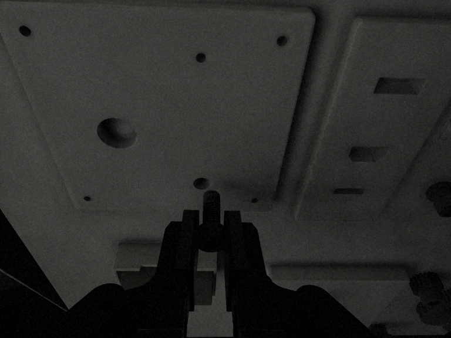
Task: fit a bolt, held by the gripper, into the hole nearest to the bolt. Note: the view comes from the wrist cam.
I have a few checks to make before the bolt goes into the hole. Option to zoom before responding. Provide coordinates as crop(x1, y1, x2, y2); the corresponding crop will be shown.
crop(160, 140, 290, 270)
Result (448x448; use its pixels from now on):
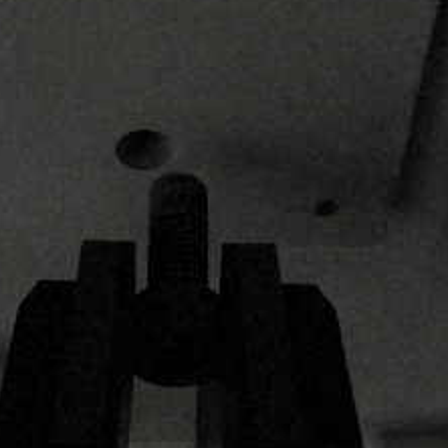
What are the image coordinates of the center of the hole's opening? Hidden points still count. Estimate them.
(145, 151)
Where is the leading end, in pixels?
(178, 190)
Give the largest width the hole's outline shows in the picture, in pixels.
59 px
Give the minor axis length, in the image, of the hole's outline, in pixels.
40 px
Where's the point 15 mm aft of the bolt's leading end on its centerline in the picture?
(177, 276)
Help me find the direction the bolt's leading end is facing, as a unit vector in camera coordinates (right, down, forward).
[-0.02, -0.71, 0.71]
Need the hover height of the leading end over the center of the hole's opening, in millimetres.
10.5 mm
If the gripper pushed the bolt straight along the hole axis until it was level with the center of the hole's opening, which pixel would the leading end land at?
(179, 136)
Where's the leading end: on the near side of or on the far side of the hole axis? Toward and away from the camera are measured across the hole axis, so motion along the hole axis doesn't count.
Near side
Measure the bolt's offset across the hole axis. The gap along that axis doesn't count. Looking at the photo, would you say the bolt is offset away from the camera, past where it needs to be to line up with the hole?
No
